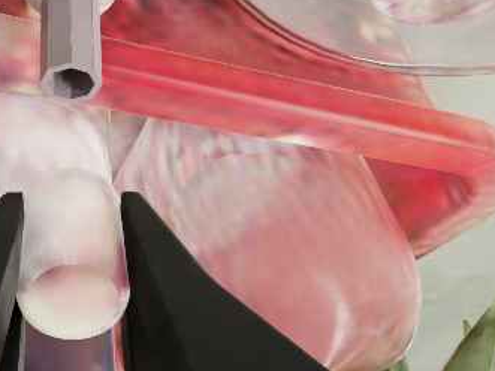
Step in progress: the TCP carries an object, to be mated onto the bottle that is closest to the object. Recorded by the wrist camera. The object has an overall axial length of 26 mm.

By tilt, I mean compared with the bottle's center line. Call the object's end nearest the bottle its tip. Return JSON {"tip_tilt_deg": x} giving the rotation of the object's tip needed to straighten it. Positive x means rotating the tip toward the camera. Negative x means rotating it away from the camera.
{"tip_tilt_deg": 28}
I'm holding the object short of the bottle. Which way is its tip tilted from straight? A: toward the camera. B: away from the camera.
B
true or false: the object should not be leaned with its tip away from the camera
true
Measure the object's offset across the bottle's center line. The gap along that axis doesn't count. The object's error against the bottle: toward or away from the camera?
Toward
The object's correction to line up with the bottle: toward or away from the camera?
Away
